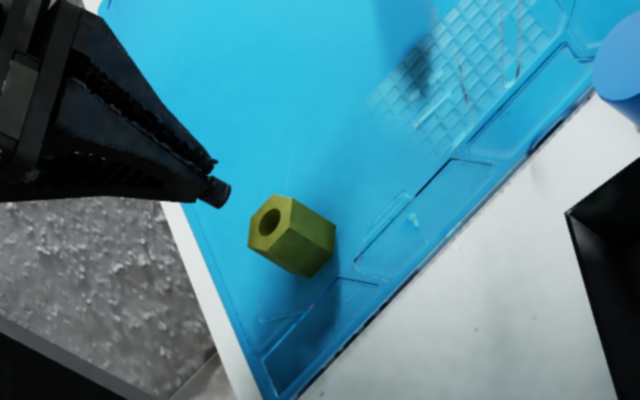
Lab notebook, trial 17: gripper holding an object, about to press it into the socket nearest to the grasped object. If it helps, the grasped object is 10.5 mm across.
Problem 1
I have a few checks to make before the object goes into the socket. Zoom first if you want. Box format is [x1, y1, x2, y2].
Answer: [200, 170, 330, 300]
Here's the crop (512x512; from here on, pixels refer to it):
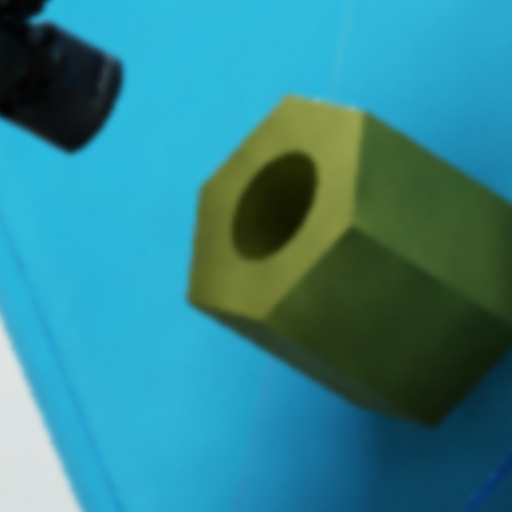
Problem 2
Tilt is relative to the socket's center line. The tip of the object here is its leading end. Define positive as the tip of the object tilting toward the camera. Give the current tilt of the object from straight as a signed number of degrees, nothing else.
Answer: 10.1
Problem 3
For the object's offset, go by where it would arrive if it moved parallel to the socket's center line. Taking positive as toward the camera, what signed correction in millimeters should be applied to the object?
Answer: -5.4 mm
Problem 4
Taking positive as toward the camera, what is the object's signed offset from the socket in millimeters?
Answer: +5.4 mm
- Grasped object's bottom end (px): (92, 105)
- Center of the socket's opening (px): (274, 206)
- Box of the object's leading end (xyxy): [60, 56, 124, 154]
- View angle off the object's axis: 67.5°
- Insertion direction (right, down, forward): [0.69, 0.44, 0.57]
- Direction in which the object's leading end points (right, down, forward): [0.80, 0.44, 0.42]
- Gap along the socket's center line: 27.9 mm
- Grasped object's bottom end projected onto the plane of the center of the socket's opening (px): (294, 231)
